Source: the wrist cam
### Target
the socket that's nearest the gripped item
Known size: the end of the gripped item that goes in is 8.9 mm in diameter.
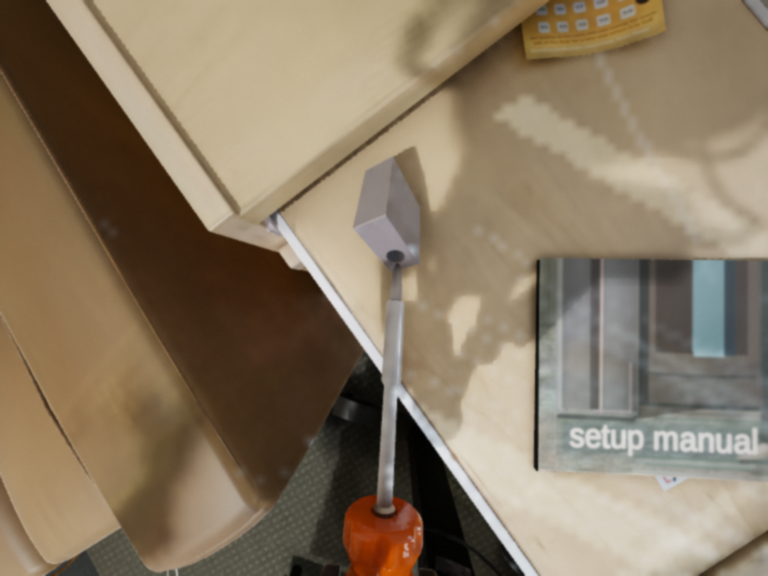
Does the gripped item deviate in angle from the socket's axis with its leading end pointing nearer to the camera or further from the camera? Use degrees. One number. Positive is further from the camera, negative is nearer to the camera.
-12.2
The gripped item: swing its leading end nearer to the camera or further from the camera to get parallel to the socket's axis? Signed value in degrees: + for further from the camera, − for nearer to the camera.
12.2
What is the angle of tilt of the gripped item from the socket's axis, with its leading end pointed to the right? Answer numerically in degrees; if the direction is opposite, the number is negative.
-0.8
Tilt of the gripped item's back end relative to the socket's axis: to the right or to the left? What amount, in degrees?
right, 0.8 degrees
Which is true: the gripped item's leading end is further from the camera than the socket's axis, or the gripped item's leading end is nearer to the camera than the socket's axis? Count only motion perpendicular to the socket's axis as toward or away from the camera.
further
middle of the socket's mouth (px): [395, 256]
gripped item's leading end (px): [397, 263]
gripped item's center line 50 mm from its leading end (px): [392, 360]
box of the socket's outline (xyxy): [386, 250, 404, 262]
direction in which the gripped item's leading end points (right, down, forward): [0.07, -0.94, 0.34]
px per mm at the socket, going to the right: 1.9
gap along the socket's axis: 1.5 mm
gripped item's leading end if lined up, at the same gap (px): [395, 258]
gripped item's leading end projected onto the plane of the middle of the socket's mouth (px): [397, 261]
